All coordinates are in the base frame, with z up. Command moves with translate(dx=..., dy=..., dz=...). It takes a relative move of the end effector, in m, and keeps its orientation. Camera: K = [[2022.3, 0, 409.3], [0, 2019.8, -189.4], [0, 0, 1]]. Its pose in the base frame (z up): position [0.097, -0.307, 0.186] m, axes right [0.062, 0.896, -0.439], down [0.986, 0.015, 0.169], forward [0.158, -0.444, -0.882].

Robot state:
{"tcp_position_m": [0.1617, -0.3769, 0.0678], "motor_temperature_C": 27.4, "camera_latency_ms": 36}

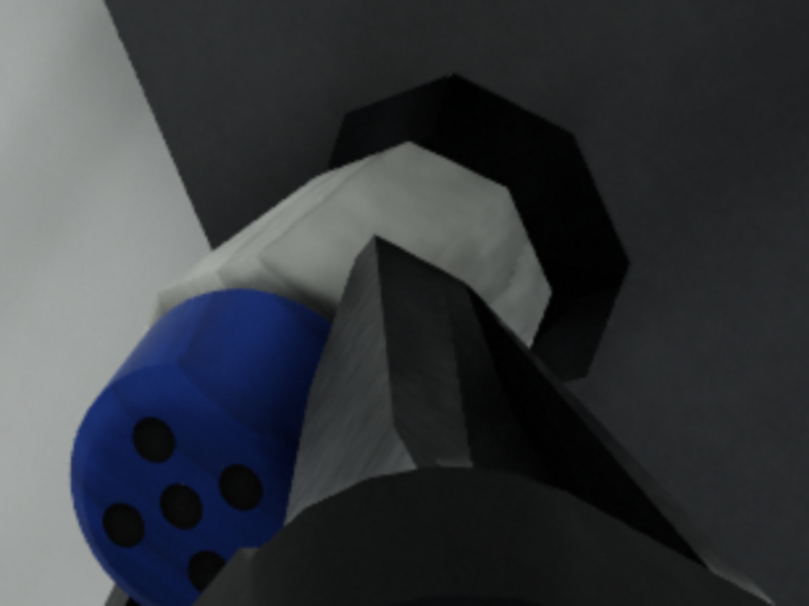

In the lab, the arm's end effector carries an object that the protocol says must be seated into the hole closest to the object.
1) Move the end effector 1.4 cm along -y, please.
translate(dx=0.0000, dy=-0.0140, dz=0.0000)
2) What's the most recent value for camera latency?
36 ms
